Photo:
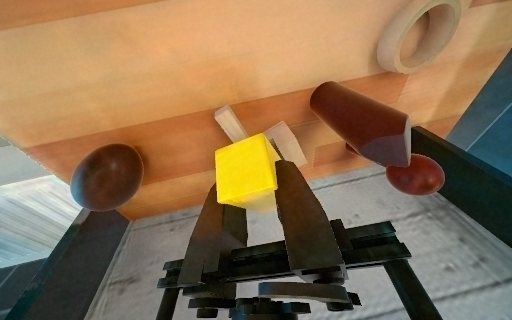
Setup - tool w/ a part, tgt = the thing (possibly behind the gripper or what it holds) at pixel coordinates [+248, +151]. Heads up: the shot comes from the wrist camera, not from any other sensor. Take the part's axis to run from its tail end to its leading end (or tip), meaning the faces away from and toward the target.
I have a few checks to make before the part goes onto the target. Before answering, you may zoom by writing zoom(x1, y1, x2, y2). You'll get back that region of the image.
zoom(180, 70, 360, 250)
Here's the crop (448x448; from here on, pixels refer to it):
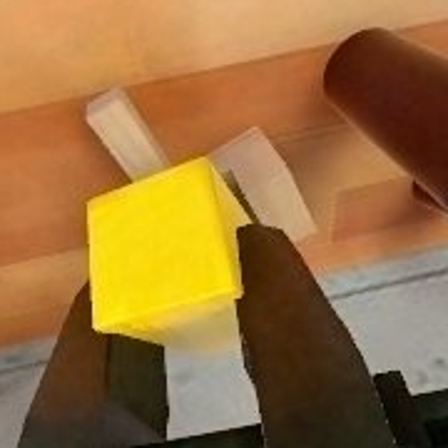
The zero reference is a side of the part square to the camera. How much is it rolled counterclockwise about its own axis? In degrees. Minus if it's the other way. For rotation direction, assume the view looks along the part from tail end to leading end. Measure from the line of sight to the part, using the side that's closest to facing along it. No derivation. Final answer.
17.9
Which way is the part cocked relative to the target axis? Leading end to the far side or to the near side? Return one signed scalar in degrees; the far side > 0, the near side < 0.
-23.0
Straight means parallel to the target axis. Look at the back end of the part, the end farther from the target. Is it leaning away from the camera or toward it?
Away
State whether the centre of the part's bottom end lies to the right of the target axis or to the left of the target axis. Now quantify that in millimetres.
right, 5.4 mm
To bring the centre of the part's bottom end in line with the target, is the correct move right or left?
left
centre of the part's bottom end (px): (194, 227)
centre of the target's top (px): (169, 203)
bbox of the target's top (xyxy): [84, 98, 230, 275]
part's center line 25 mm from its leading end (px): (210, 316)
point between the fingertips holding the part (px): (195, 275)
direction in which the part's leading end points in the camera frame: [-0.15, -0.88, 0.45]
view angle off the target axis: 36.5°
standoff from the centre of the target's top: 13.5 mm
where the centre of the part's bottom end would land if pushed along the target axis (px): (186, 199)
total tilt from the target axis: 23.3°
